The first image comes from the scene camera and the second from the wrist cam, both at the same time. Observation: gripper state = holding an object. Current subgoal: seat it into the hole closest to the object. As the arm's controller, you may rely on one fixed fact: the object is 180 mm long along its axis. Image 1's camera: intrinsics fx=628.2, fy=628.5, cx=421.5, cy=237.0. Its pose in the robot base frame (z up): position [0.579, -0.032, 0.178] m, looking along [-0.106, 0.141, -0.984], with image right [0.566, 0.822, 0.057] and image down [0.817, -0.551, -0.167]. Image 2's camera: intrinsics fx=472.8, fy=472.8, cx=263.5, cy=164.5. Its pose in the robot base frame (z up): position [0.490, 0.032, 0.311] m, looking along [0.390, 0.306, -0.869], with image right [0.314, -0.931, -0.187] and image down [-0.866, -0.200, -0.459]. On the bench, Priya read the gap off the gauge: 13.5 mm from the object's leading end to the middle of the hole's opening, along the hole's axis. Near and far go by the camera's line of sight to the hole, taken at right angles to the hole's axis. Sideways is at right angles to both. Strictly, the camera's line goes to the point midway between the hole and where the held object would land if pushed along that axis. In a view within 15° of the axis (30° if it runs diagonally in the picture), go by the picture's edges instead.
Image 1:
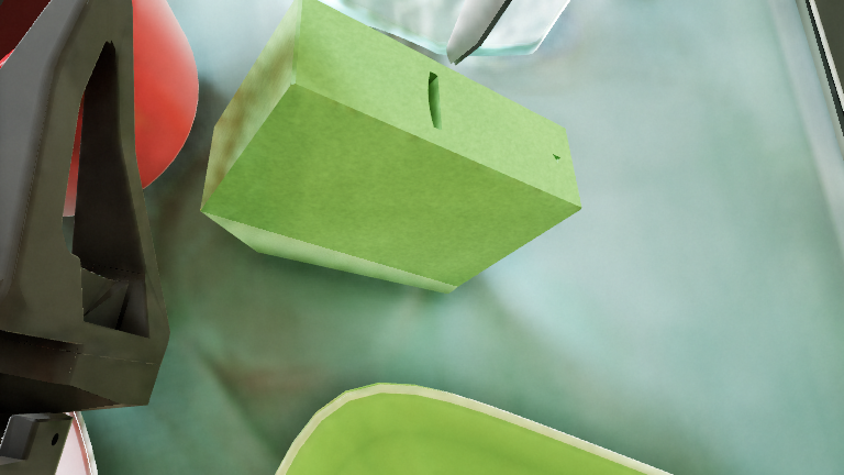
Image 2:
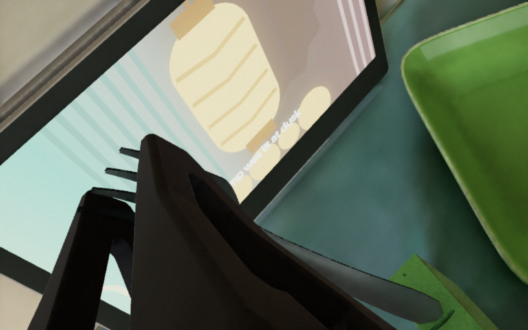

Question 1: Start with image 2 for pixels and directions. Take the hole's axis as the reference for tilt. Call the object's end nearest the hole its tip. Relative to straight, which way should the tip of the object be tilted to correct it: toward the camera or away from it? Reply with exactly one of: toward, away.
toward
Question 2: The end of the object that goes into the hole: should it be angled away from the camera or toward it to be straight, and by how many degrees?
Toward the camera, 8°
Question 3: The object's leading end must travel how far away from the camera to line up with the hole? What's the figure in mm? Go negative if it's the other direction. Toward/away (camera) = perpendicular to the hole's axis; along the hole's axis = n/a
7
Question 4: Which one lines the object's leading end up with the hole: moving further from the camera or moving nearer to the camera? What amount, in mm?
further, 7 mm
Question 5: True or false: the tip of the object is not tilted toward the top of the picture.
False
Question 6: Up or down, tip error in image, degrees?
Up 5°
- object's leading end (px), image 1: (450, 54)
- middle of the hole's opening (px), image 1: (434, 99)
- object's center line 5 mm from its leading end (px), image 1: (463, 34)
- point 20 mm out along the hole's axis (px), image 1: (496, 37)
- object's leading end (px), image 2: (438, 317)
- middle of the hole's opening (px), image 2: (442, 321)
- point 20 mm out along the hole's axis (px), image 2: (420, 306)
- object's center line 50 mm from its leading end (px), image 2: (380, 291)
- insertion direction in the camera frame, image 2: [0.71, 0.52, 0.47]
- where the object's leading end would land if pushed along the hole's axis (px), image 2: (453, 327)
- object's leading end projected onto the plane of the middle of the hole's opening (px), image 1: (410, 96)
